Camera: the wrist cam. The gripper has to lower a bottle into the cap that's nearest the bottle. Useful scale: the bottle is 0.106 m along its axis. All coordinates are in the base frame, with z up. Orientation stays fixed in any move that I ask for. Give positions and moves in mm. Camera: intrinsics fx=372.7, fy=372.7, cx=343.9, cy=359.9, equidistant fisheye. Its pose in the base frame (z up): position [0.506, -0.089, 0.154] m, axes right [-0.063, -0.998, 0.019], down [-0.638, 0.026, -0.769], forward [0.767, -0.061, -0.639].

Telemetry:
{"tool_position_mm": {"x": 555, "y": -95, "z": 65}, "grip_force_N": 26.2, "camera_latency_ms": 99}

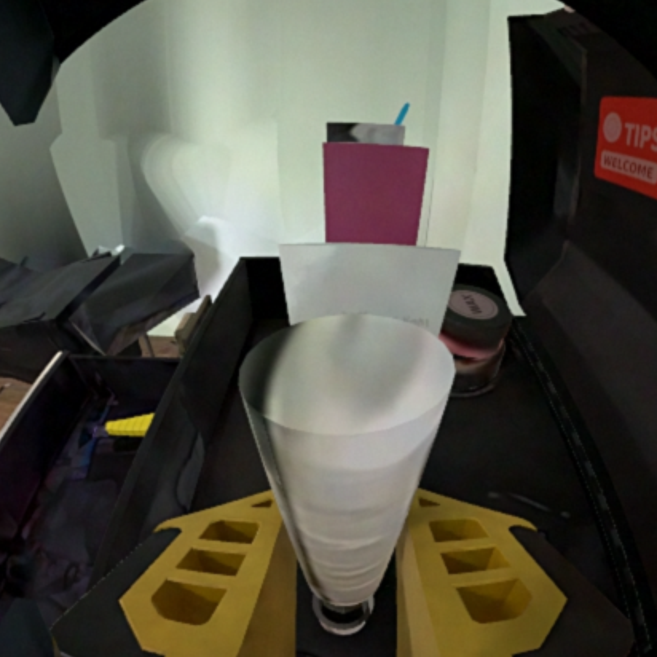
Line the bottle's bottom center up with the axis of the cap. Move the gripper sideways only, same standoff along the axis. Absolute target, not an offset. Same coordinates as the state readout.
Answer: {"x": 553, "y": -95, "z": 65}
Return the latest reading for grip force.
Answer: 26.2 N
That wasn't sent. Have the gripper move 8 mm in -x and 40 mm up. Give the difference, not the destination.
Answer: {"x": -8, "y": 0, "z": 40}
